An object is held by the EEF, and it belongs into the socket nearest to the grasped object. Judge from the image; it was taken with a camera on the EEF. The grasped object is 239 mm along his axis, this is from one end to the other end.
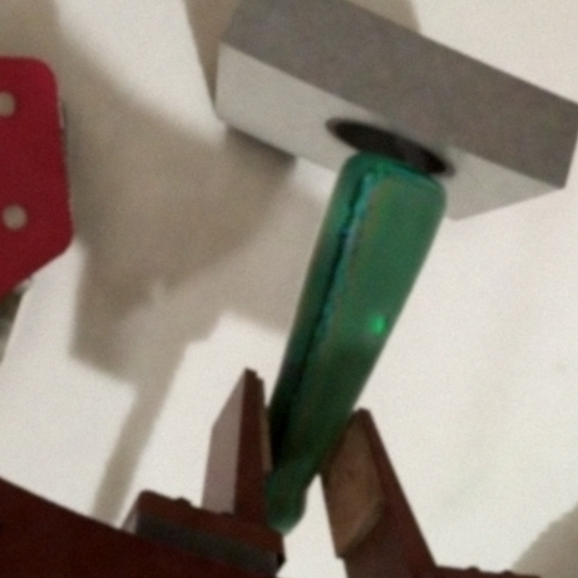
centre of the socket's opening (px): (390, 149)
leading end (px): (400, 170)
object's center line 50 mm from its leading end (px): (336, 340)
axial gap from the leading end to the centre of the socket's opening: 7 mm
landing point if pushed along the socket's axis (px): (408, 148)

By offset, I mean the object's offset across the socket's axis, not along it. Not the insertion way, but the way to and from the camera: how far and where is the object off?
8 mm too close to the camera

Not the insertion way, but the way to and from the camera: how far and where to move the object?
8 mm farther from the camera

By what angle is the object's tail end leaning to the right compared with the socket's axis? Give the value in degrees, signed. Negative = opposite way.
0
